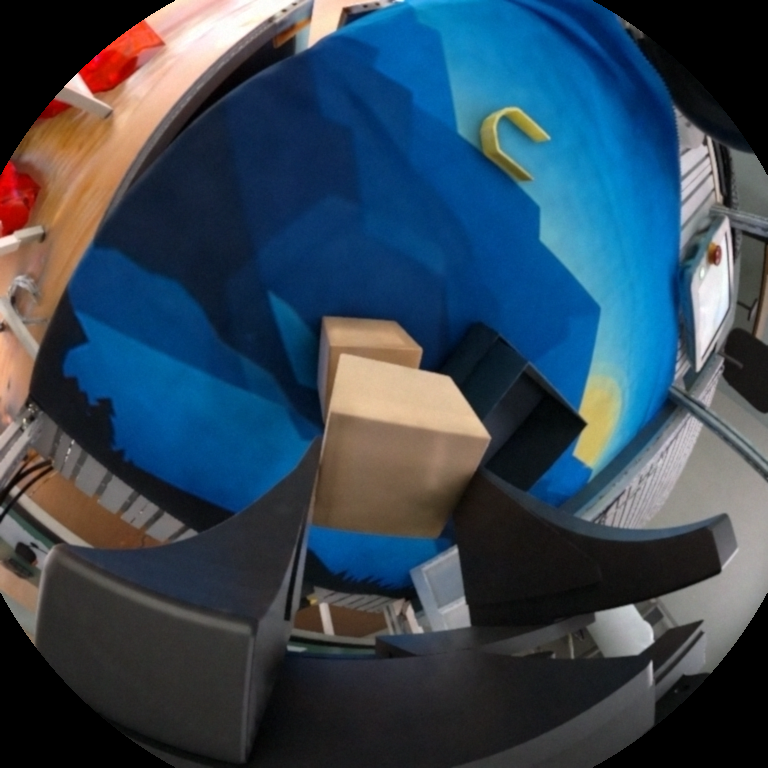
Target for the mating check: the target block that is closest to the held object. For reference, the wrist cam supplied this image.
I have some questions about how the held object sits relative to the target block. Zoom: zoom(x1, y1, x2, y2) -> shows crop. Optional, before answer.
zoom(220, 290, 480, 550)
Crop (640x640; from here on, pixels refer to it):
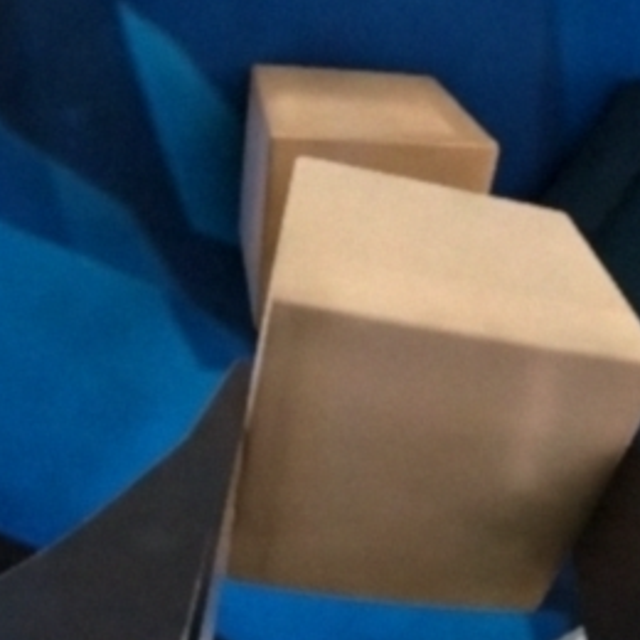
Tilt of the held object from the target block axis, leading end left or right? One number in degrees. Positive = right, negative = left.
8
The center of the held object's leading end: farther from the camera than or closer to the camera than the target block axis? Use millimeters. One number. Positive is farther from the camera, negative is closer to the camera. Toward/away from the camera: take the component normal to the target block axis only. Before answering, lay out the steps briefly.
Leading end at x=401, y=306, target block at x=374, y=242
Gap along the axis ≈ 35.0 mm
Pushed straight on, it lands at x=367, y=230
Its miss has a component of 13.0 px closer to the camera
Scale that way ≈ 3.18 px/mm
Offset = 13.0 / 3.18 = 4.1 mm
So: -4.1
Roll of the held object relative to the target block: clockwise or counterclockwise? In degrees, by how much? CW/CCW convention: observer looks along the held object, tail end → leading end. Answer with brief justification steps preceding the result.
Across its leading end, its midline runs from x=271, y=281 to x=524, y=328
Matched to the target block, that would run from x=269, y=293 to x=527, y=317
So it's rolled about 6° clockwise
So: 6° clockwise
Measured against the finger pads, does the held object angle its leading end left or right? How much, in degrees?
2° right
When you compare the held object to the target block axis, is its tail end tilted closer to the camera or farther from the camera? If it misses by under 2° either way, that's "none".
Closer
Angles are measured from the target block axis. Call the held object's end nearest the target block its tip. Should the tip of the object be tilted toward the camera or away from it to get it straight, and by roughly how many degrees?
Toward the camera, 10°
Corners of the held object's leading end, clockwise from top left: x=297, y=154, x=566, y=212, x=485, y=427, x=251, y=389
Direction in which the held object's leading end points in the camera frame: [-0.08, -0.40, 0.91]
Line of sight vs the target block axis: 33°
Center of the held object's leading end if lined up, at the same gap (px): x=409, y=318
